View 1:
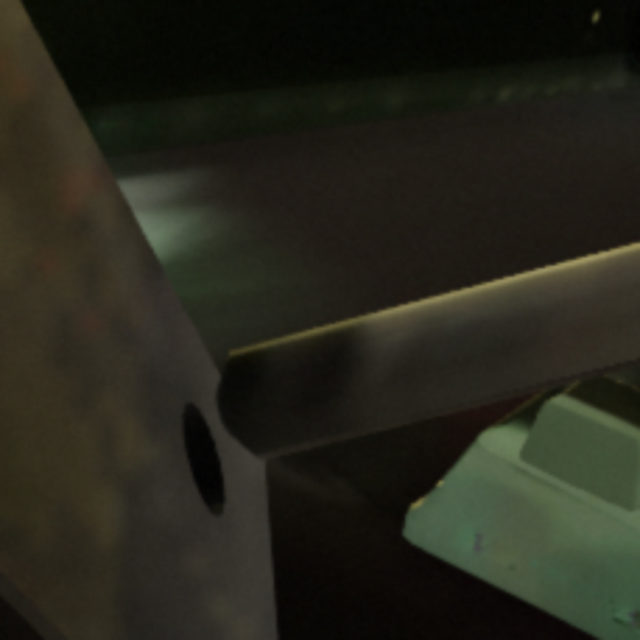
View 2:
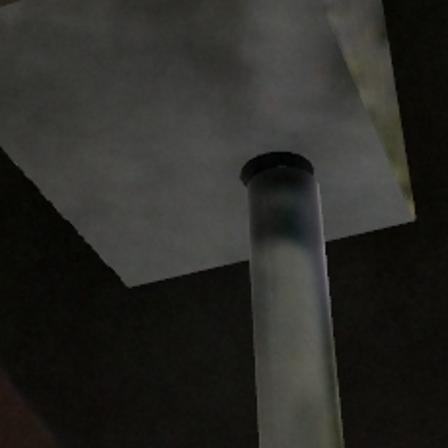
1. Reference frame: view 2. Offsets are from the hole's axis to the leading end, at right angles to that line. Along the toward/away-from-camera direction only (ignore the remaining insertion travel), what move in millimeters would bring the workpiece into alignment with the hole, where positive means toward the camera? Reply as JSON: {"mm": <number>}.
{"mm": -4}

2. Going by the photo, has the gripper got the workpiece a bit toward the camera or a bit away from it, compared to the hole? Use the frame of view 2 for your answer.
A bit toward the camera, 4 mm.
